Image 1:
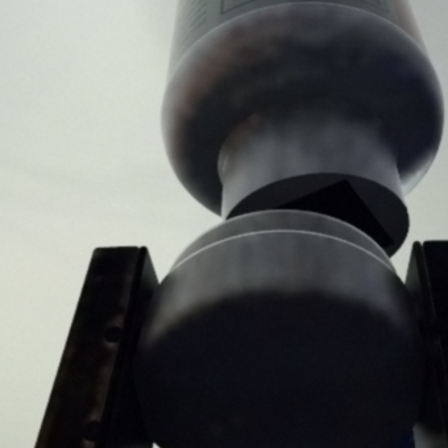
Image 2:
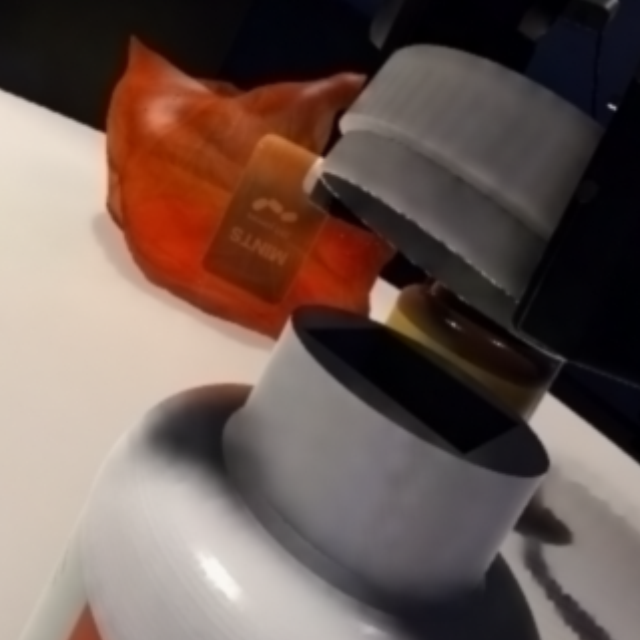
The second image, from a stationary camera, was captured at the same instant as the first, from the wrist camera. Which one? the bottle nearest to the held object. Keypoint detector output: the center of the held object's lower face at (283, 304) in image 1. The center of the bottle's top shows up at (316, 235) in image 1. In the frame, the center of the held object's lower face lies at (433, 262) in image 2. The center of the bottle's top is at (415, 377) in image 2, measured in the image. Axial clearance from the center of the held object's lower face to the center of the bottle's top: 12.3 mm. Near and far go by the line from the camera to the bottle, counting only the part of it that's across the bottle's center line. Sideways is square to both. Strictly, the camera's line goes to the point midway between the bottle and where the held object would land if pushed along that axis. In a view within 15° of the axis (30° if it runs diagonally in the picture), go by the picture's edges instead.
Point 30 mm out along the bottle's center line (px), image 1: (336, 418)
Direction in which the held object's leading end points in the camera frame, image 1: [-0.06, -0.51, 0.86]
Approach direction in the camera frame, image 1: [-0.11, -0.71, 0.69]
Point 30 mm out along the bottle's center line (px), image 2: (546, 141)
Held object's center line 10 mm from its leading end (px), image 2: (484, 197)
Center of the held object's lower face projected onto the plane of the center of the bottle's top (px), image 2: (386, 348)
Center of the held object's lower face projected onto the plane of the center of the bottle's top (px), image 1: (280, 239)
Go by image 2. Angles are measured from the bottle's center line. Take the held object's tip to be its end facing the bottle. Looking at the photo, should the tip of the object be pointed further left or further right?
It should be pointed further right.
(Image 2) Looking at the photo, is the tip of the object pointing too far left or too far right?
It's pointing too far left.
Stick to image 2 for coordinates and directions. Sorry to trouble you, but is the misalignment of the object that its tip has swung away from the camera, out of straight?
No
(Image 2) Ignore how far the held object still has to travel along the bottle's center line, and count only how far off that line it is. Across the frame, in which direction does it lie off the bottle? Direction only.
left
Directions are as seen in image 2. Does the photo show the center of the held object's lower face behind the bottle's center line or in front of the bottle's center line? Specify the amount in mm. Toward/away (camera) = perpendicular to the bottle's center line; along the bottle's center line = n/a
Behind, 4 mm
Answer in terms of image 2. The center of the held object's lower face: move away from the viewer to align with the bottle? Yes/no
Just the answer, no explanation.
No
